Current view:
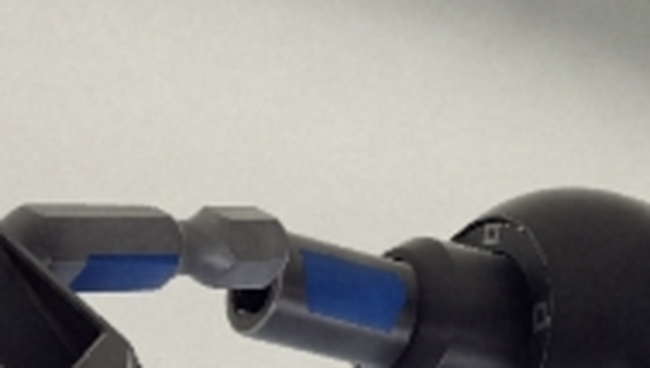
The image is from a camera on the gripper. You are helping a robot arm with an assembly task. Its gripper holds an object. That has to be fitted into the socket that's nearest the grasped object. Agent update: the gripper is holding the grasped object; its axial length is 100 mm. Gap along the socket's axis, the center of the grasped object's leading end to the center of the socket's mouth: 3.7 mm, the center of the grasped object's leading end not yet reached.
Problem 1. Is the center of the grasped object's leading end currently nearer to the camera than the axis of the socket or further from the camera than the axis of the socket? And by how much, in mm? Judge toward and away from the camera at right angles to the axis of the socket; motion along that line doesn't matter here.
nearer, 8 mm
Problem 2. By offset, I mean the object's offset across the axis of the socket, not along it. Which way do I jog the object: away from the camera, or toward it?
away
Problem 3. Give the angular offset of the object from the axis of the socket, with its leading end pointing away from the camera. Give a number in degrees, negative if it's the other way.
15
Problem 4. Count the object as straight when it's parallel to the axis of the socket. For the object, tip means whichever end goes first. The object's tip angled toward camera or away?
away
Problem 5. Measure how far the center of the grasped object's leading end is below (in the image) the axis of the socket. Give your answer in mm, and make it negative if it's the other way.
-3
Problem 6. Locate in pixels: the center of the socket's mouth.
[252, 280]
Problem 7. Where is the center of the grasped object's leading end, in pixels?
[268, 247]
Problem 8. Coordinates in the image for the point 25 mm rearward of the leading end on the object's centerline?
[31, 247]
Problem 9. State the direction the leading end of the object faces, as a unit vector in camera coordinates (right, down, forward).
[0.73, 0.03, 0.68]
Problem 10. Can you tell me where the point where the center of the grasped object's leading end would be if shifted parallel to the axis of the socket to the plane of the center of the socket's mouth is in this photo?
[304, 257]
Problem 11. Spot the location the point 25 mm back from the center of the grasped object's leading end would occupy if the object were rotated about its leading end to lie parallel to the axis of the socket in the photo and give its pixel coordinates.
[5, 175]
